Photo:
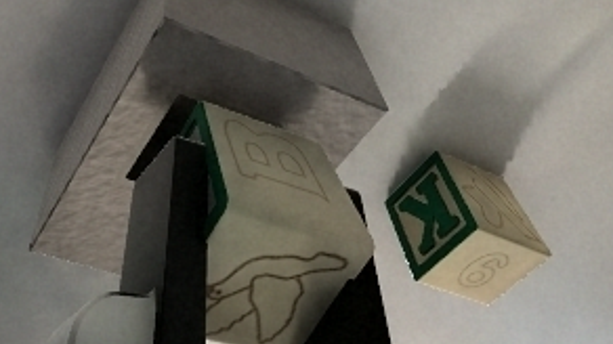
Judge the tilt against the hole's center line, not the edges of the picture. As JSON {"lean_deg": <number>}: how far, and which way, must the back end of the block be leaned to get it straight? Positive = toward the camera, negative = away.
{"lean_deg": -7}
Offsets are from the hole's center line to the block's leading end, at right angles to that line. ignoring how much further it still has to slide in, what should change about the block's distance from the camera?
make it farther
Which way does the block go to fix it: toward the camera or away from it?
Away from the camera, 6.7 mm.
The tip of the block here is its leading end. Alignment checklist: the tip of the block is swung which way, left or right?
left
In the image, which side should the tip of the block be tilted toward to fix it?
Right
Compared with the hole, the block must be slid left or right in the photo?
Left
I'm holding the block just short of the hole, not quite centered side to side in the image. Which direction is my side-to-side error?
Rightward.
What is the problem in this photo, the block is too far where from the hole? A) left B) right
B
